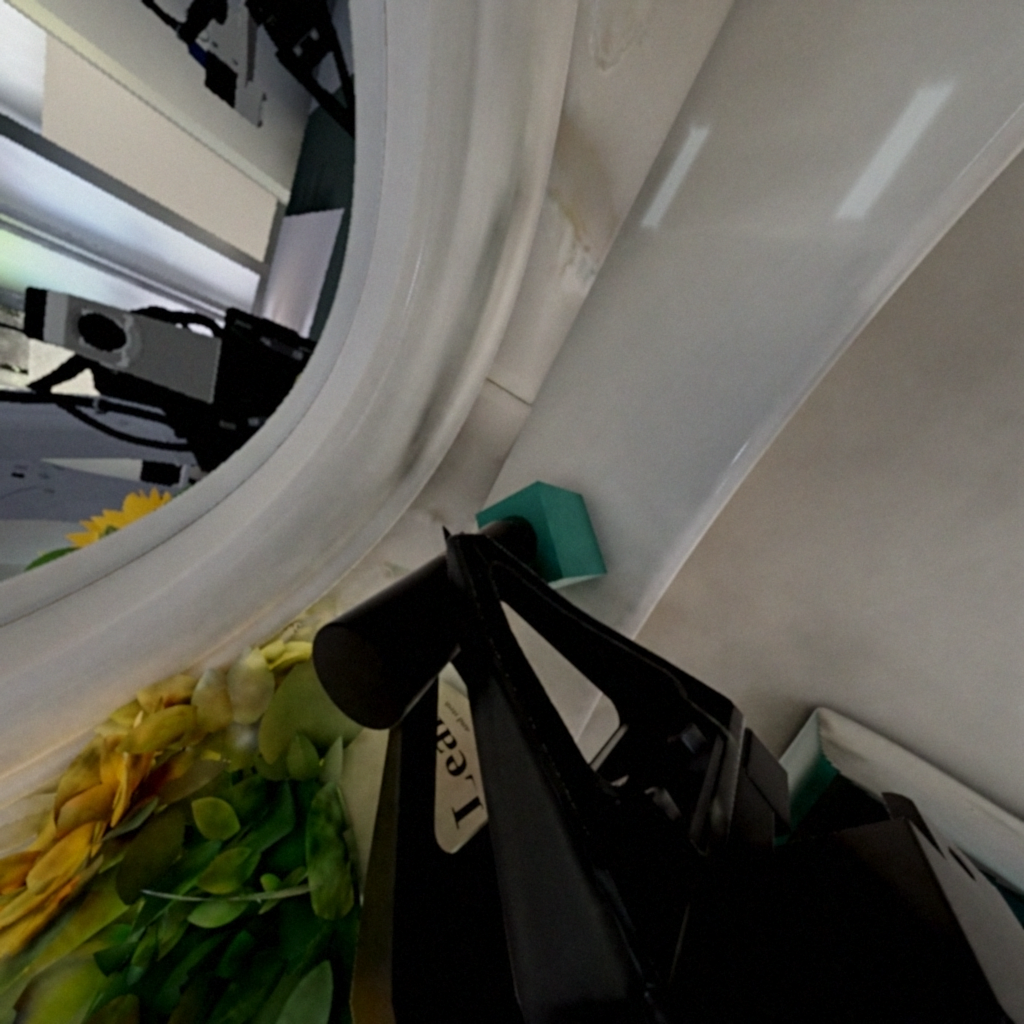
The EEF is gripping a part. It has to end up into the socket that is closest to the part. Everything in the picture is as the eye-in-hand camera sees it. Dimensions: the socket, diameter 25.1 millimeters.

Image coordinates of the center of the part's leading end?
(505, 548)
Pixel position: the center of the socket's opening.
(512, 544)
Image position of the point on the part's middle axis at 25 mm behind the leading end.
(475, 574)
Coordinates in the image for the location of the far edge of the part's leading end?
(479, 550)
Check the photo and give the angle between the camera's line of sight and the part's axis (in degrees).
32
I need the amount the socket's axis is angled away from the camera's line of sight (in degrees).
39
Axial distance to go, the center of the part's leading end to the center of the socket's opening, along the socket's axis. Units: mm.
5.9 mm
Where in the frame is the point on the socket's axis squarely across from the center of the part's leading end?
(503, 544)
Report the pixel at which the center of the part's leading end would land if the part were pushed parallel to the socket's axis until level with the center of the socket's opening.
(514, 549)
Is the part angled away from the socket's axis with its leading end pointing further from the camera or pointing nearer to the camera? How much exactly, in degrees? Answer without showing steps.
16° further
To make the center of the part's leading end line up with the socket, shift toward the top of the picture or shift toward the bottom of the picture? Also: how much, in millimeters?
1.9 mm up
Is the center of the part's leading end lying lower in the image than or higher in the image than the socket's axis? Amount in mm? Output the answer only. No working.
1.9 mm lower
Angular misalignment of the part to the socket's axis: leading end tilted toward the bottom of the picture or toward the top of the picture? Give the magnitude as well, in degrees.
20° up
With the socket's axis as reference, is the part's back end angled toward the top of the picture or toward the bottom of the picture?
Down
